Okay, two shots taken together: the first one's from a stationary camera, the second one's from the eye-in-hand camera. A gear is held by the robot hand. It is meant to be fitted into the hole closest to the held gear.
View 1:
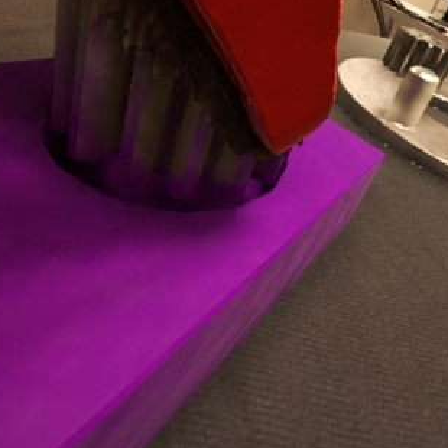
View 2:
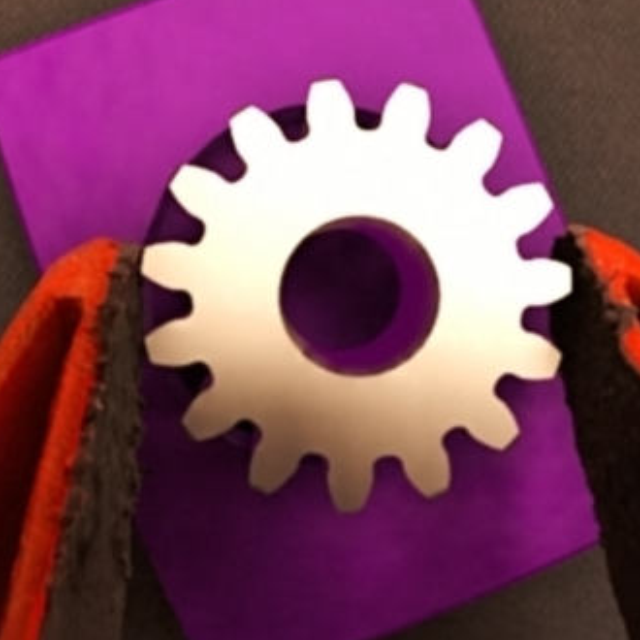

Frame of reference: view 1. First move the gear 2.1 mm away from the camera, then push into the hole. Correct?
Yes. It's already straight, so go ahead.
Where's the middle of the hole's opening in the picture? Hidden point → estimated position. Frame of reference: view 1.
(177, 129)
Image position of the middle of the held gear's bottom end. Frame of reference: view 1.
(182, 125)
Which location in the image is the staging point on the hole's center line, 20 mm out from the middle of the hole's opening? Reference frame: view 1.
(200, 35)
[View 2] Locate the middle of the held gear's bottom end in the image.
(339, 289)
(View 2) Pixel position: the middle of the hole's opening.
(321, 285)
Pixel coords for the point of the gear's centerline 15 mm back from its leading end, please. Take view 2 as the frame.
(350, 292)
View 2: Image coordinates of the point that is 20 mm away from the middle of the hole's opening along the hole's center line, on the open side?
(331, 289)
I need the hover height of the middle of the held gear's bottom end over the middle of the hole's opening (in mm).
2.5 mm
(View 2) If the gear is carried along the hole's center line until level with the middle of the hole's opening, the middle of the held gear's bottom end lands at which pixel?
(338, 288)
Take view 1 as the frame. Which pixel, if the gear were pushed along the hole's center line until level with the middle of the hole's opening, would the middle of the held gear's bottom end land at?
(179, 135)
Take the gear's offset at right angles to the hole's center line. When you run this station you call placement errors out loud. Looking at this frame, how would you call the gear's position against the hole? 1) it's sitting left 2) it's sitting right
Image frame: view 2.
2
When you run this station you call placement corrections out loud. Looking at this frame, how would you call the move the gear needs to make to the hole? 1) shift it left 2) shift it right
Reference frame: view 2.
1
